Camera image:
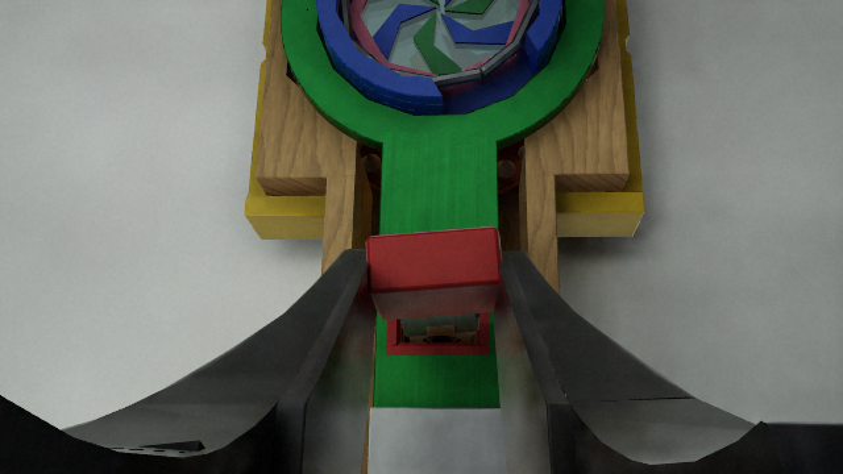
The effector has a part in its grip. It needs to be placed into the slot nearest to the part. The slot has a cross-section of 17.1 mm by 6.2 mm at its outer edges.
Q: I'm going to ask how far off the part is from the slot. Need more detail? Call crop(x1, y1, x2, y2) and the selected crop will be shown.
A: crop(350, 240, 520, 410)
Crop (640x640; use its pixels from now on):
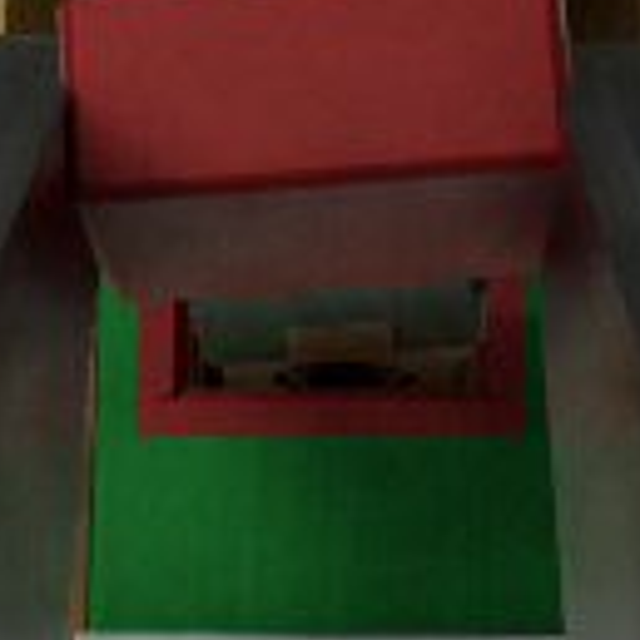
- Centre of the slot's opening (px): (329, 336)
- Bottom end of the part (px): (342, 328)
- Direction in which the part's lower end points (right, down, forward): [0.05, 0.31, 0.95]
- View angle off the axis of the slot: 15 degrees
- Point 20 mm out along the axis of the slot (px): (312, 242)
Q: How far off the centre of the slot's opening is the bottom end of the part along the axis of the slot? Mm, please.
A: Hard to tell from nearly end-on: roughly 0 to 8 mm. A side view would help.
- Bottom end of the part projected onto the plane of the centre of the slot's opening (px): (344, 337)
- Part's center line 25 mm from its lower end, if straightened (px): (322, 204)
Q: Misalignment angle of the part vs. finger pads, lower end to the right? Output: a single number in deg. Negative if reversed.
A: 0
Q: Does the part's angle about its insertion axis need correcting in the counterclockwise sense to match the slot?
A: No.
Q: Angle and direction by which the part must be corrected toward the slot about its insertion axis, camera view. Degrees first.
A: 5° clockwise
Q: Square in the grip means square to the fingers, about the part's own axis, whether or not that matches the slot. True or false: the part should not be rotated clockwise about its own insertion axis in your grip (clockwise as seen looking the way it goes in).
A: False
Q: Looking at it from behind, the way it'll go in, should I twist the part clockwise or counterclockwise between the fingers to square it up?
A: clockwise
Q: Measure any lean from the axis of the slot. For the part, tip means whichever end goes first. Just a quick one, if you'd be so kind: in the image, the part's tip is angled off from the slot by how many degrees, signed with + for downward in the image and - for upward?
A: -2°
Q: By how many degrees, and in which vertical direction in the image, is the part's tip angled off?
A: 2° up
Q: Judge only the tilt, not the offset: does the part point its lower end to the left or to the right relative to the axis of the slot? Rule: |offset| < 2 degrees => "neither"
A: neither
